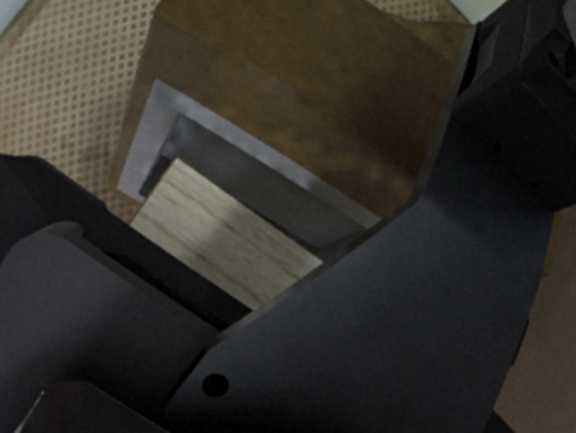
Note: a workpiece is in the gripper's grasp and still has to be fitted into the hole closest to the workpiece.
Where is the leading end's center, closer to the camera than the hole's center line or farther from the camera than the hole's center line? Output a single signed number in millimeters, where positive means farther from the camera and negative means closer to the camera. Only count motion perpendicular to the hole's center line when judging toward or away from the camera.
4.1
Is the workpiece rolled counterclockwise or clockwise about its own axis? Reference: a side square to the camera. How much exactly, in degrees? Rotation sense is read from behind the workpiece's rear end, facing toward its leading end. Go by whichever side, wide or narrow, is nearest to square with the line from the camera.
clockwise, 12°
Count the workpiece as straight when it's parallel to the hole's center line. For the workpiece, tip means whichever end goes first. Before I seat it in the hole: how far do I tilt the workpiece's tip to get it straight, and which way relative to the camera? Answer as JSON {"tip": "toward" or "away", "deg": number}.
{"tip": "away", "deg": 2}
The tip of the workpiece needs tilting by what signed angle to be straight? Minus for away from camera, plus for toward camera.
-2°
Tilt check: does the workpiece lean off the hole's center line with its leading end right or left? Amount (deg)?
right, 5°
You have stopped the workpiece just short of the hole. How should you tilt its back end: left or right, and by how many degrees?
Right, 5°
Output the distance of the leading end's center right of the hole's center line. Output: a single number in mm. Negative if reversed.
3.6
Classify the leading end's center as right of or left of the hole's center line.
right
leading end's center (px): (247, 254)
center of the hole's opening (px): (253, 221)
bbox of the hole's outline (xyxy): [137, 111, 412, 288]
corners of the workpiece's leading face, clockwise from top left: (176, 155), (394, 312), (290, 315), (141, 211)
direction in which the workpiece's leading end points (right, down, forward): [0.54, -0.79, 0.30]
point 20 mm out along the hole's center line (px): (230, 267)
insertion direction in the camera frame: [0.46, -0.82, 0.35]
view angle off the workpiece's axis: 74°
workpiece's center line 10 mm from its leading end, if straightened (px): (236, 278)
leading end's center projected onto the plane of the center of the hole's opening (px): (260, 228)
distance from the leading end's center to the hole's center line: 5.4 mm
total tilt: 5°
